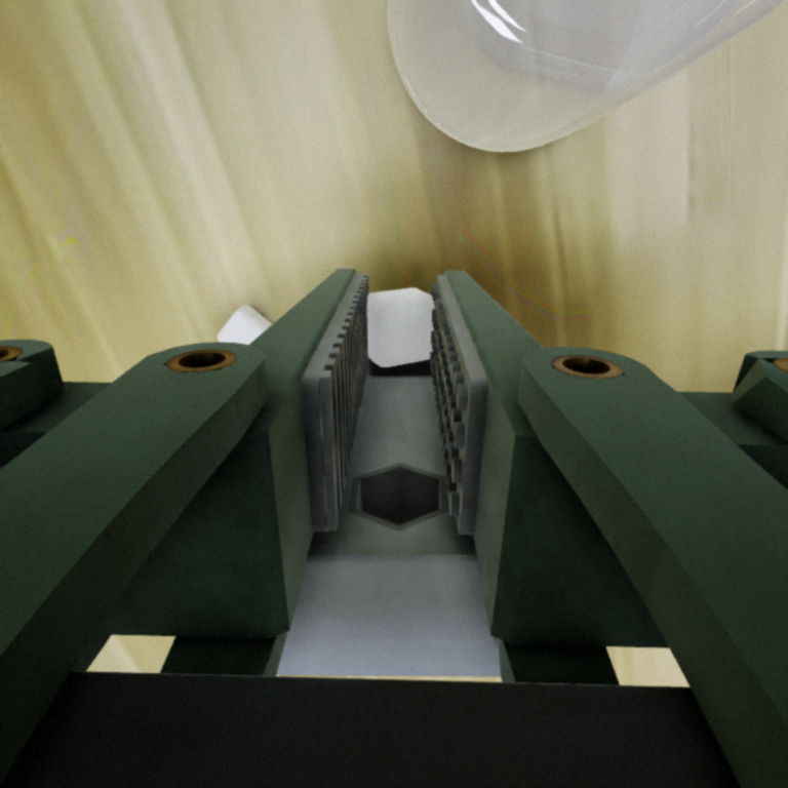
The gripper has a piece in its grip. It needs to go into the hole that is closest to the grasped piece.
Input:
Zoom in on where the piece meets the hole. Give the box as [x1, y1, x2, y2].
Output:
[310, 260, 480, 430]
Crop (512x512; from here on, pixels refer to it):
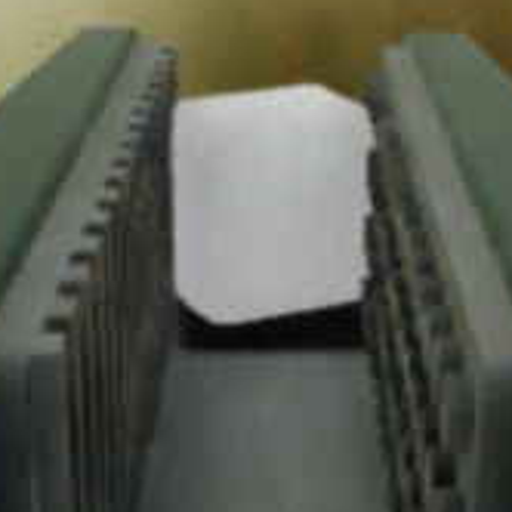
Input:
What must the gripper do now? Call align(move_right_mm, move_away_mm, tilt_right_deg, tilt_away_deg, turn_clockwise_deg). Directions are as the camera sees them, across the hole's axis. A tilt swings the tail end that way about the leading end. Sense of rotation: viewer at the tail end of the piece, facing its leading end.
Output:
align(0.7, 3.2, 1, 0, 24)
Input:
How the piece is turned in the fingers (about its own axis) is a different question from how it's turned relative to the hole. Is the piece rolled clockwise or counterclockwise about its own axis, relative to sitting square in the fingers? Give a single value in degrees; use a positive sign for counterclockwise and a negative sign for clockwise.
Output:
24
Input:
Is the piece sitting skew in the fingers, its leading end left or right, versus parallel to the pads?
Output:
Right
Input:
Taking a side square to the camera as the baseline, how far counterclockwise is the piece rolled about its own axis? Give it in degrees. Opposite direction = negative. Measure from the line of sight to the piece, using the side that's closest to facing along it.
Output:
23
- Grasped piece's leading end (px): [269, 296]
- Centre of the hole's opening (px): [278, 315]
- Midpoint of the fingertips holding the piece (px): [269, 185]
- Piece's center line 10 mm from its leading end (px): [265, 179]
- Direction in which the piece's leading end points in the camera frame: [0.04, 0.91, 0.42]
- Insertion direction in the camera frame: [0.02, 0.91, 0.42]
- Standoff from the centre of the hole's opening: 3.0 mm
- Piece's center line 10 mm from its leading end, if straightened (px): [267, 179]
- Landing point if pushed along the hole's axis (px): [270, 330]
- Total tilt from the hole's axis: 1°
